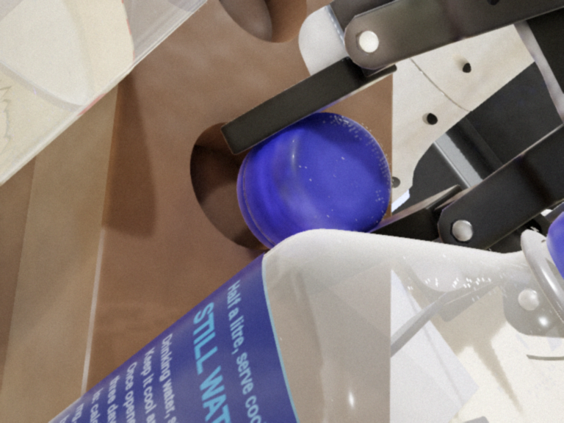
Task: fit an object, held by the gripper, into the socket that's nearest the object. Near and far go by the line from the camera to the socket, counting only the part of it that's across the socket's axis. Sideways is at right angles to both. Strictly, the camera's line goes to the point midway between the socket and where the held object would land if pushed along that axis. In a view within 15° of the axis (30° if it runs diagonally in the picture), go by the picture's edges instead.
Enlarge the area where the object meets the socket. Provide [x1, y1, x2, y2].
[180, 40, 520, 380]
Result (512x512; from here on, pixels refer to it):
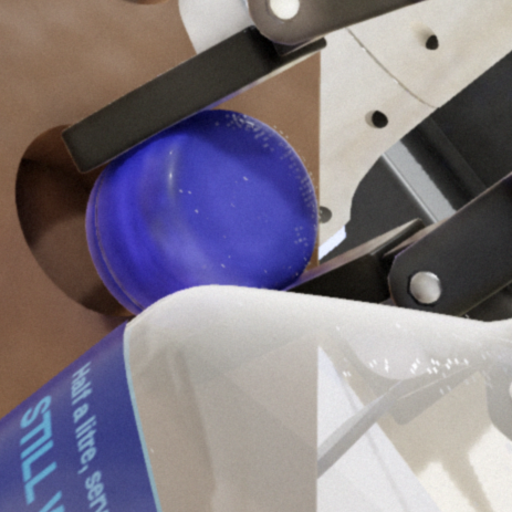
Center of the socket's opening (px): x=98, y=220
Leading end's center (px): x=162, y=240
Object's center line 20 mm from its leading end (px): x=235, y=203
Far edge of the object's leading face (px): x=227, y=203
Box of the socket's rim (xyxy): [15, 124, 177, 315]
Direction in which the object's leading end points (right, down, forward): [-0.53, 0.26, 0.81]
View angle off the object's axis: 36°
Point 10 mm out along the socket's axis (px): x=139, y=197
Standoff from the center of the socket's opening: 8 mm
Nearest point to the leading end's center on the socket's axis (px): x=133, y=200
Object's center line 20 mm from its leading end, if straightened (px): x=249, y=193
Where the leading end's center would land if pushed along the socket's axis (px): x=128, y=259

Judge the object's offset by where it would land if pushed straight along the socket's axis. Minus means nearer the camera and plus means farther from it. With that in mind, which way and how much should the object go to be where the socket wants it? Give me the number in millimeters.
-2 mm

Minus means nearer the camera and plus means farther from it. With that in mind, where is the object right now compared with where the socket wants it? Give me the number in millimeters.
+2 mm

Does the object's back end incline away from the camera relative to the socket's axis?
No

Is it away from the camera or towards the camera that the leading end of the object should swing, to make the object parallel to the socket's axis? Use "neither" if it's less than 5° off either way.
Towards

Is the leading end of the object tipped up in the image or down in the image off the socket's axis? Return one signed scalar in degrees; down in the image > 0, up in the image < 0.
-1

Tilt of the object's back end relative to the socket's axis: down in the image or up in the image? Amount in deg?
Down, 1°

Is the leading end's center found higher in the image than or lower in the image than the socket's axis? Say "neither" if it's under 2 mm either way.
Lower

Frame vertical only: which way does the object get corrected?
Toward the top
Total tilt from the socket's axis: 10°
